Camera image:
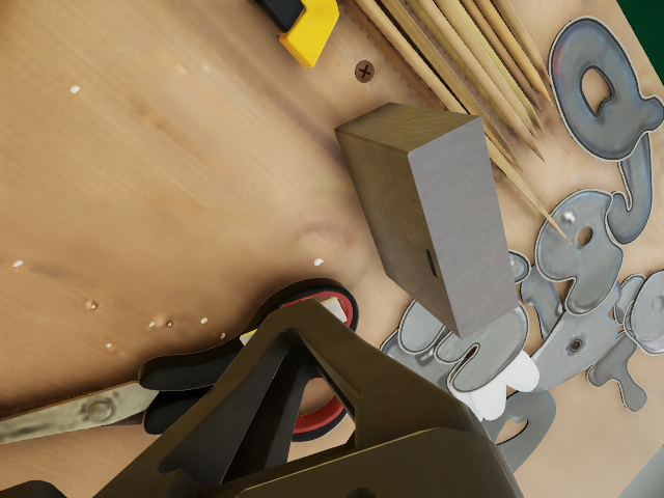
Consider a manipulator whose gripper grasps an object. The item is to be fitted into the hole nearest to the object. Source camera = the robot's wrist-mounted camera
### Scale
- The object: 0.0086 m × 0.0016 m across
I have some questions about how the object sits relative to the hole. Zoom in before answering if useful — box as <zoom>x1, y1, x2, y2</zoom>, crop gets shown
<zoom>320, 200, 480, 360</zoom>
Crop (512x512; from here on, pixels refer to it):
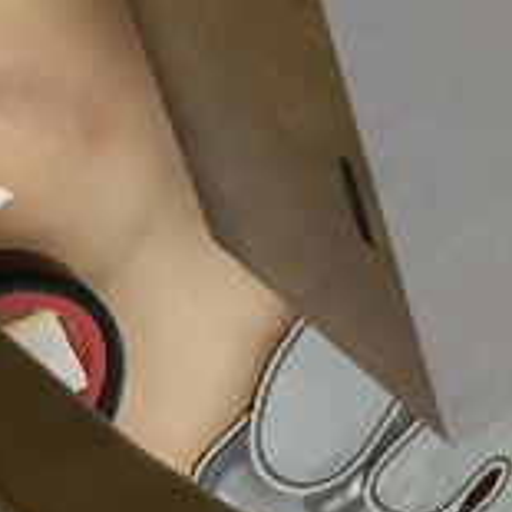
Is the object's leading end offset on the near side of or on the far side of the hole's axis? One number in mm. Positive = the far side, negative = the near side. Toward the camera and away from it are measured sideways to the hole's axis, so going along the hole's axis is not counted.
8.8
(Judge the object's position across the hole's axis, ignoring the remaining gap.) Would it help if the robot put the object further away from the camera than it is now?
No
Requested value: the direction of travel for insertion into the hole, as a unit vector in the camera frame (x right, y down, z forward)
[0.87, -0.46, 0.17]
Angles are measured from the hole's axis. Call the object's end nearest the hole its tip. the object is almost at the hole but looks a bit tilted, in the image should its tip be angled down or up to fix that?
its tip should be angled up.
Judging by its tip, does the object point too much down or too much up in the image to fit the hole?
down
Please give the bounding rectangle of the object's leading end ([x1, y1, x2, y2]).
[52, 305, 89, 387]
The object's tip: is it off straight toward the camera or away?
Toward, by 12°.
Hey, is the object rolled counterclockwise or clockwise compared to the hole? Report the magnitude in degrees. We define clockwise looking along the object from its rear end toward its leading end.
Clockwise, 1°
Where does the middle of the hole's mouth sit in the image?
[355, 201]
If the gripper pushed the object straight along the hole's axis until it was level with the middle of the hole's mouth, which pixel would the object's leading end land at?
[321, 207]
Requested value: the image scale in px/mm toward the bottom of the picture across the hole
11.7
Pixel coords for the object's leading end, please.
[71, 346]
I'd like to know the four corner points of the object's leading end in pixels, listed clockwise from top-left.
[52, 305], [86, 376], [89, 387], [55, 315]
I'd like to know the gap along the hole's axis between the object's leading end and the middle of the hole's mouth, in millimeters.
26.7 mm
